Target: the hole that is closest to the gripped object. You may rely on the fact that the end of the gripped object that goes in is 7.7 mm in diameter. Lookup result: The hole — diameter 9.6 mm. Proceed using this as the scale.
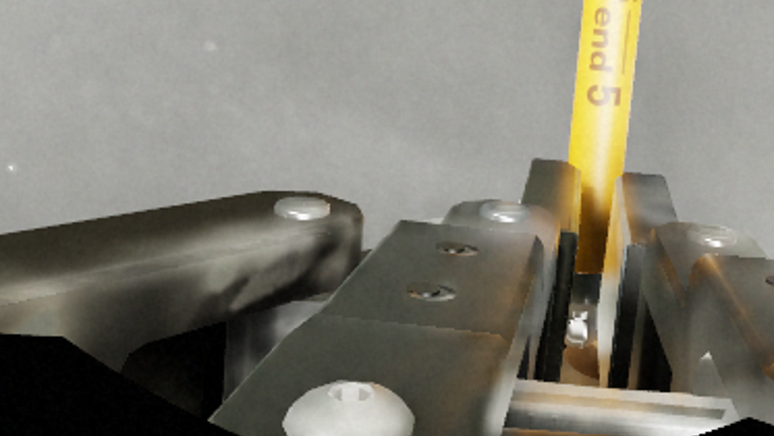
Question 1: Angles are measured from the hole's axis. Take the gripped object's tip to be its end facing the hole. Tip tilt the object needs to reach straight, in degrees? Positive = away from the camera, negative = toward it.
+11°
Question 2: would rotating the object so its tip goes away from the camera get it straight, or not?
yes
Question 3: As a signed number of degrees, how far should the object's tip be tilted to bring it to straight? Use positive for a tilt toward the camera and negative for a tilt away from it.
-11°
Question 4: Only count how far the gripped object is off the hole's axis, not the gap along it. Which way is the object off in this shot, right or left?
It's off to the left.
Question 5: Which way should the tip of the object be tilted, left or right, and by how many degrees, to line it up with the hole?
Left, 11 degrees
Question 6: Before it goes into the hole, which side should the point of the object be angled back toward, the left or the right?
It should be angled back toward the left.
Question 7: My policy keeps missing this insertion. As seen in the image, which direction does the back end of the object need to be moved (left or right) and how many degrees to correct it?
Right, 11 degrees
